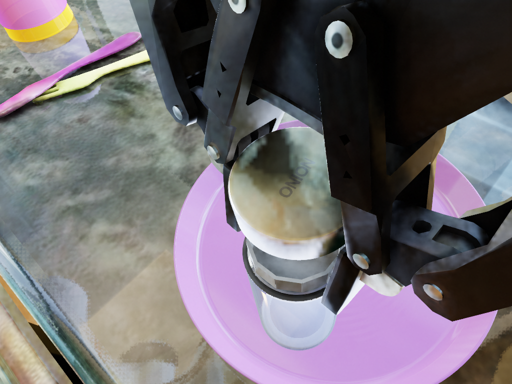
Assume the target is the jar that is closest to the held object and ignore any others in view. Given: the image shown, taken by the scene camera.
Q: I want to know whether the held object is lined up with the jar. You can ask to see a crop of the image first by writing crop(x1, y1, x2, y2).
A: crop(220, 100, 450, 330)
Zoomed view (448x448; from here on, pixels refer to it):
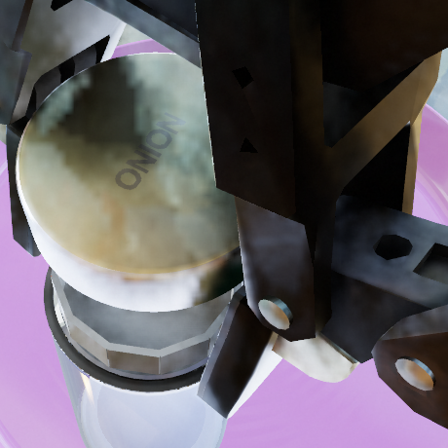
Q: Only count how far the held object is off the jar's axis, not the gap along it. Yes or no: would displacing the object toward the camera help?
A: Yes
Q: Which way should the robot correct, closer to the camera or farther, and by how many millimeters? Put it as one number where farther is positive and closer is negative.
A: -2 mm
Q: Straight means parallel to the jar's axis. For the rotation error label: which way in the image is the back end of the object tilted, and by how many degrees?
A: Left, 2°
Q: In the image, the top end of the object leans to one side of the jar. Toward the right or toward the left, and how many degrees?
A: Toward the left, 2°
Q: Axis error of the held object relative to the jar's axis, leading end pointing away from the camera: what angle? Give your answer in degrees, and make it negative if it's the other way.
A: 2
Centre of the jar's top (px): (146, 265)
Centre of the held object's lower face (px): (152, 194)
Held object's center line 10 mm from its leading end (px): (150, 161)
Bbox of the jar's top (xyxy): [52, 187, 243, 356]
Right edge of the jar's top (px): (244, 265)
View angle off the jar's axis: 29°
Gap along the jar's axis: 22 mm
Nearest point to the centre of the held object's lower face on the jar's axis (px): (144, 202)
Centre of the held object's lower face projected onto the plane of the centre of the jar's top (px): (153, 257)
